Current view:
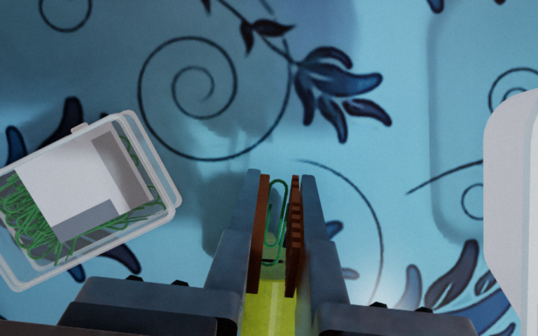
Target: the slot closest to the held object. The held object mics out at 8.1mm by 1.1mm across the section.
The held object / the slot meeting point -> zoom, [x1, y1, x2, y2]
[190, 170, 340, 320]
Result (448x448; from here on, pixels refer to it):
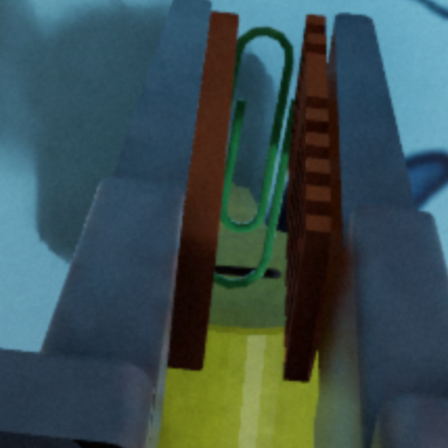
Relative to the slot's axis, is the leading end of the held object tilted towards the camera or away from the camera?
towards
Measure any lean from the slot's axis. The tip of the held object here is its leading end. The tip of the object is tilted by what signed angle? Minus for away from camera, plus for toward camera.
+3°
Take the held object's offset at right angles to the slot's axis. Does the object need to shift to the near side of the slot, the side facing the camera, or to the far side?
far
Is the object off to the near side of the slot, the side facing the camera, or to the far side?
near
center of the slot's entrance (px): [235, 271]
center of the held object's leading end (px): [227, 288]
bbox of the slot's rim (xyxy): [194, 264, 275, 277]
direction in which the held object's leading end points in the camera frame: [-0.17, 0.97, 0.15]
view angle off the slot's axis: 66 deg
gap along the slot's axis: 1.5 mm
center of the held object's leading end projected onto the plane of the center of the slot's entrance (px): [226, 301]
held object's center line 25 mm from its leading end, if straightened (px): [247, 68]
